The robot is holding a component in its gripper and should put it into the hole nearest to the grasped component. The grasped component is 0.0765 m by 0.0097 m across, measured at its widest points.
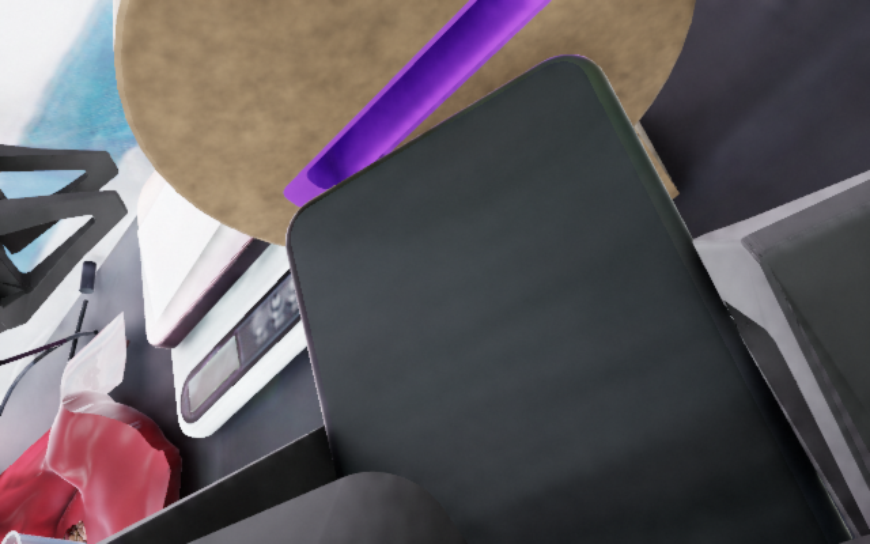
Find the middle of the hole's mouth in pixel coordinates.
[424, 84]
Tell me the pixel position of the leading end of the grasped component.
[426, 140]
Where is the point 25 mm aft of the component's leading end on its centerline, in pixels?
[461, 237]
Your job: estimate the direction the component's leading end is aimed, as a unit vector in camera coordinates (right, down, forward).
[-0.28, -0.84, 0.46]
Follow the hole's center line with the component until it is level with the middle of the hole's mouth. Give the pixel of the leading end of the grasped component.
[406, 80]
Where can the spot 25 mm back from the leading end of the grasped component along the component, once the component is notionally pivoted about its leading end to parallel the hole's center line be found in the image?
[456, 233]
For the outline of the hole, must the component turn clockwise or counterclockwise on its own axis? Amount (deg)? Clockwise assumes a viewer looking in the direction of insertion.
15.4° counterclockwise
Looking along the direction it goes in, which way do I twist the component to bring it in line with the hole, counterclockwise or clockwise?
Twist it 15.4° counterclockwise.
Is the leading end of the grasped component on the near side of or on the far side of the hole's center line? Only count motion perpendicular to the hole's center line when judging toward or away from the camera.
Near side
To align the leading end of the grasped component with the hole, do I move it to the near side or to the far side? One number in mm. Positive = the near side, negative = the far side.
-3
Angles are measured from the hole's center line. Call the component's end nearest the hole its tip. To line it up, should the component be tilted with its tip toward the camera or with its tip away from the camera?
Tilt it 4.8° with its tip away from the camera.
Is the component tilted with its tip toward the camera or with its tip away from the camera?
It's tilted 4.8° with its tip toward the camera.
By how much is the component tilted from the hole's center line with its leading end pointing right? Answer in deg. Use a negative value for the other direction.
-1.1
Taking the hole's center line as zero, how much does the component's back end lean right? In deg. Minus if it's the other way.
+1.1
